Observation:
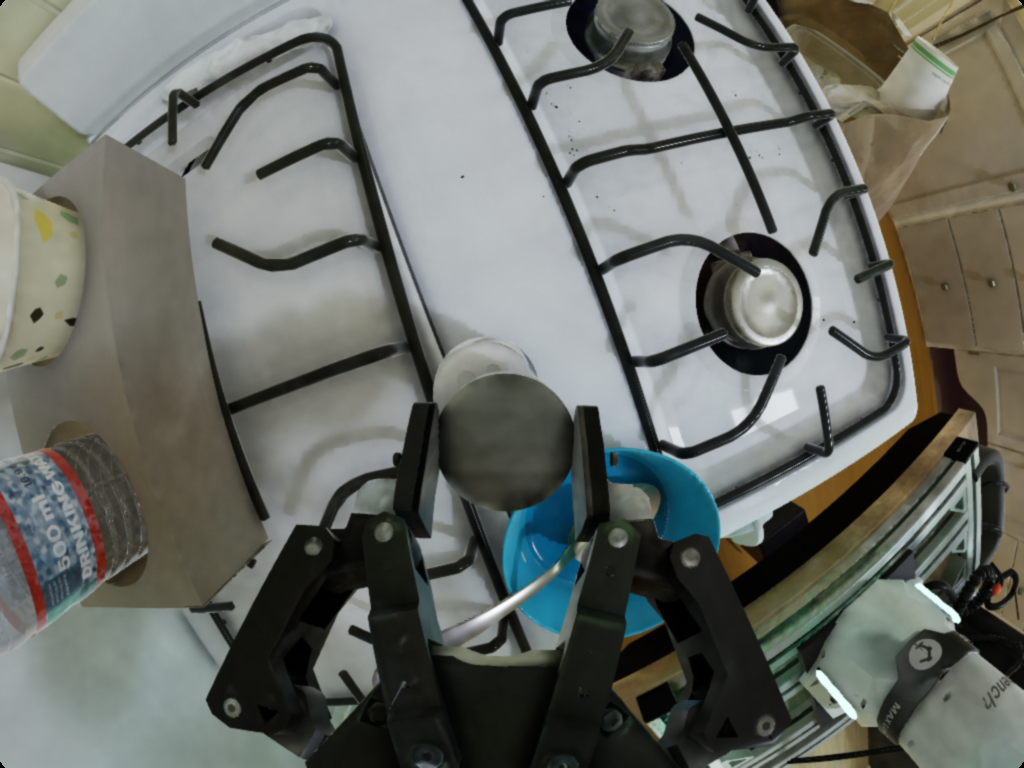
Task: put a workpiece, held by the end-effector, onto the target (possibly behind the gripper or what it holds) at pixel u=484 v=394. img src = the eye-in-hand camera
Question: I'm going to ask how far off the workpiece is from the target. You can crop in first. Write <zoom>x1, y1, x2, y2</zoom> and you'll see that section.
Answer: <zoom>380, 270, 630, 520</zoom>
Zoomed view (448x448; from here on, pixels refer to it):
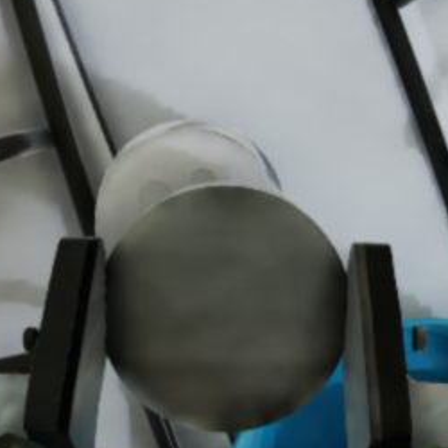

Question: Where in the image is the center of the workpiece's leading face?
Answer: (224, 298)

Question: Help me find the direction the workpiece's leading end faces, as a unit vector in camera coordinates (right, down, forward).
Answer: [-0.01, -0.09, 1.00]

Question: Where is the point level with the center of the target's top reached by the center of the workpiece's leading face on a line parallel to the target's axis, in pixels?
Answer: (225, 283)

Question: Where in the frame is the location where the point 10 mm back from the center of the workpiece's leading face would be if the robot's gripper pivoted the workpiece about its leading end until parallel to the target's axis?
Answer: (224, 310)

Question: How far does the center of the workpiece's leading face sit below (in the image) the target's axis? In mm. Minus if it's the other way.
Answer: 13

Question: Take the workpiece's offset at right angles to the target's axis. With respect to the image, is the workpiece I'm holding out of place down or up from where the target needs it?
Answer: down

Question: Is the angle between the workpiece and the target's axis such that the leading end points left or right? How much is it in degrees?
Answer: right, 0.1°

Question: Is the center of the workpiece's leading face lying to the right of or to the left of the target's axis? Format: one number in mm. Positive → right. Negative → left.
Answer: 8

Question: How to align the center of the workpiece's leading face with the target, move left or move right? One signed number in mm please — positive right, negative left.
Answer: -8
